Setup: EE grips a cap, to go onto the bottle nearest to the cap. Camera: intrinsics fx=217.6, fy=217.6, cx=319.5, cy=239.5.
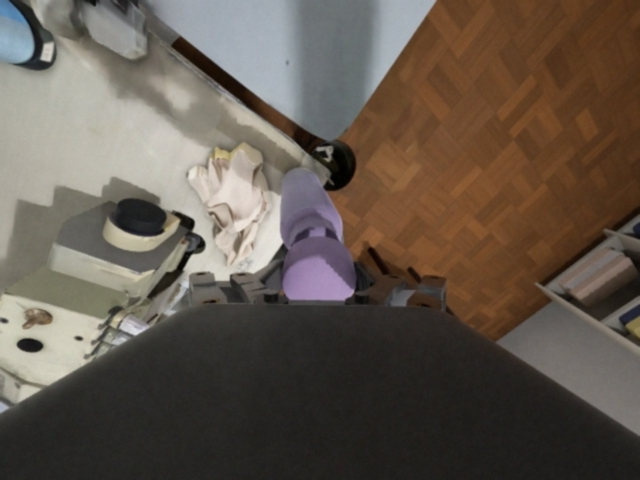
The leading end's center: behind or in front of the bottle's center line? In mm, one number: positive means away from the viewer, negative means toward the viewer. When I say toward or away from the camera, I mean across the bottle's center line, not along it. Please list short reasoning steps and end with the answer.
Leading end at (318, 264), bottle at (316, 249)
Gap along the axis ≈ 28.0 mm
Pushed straight on, it lands at (314, 247)
Its miss has a component of 2.5 px toward the viewer
Scale that way ≈ 0.91 px/mm
Offset = 2.5 / 0.91 = 2.7 mm
So: -2.7
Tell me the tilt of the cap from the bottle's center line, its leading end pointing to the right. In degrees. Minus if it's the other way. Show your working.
Leading end at (318, 264)
20 mm back along its center line: (318, 280)
If it were straight, that would be at (322, 279)
The difference has a component of 4.0 px to the left
At about 1.34 px/mm, that's 4.0 / 1.34 = 3.0 mm
Its rear end leans asin(3.0 / 20) = 9° that way, so its leading end points to the right
So: 9
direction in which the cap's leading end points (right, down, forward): [0.00, -0.53, 0.85]
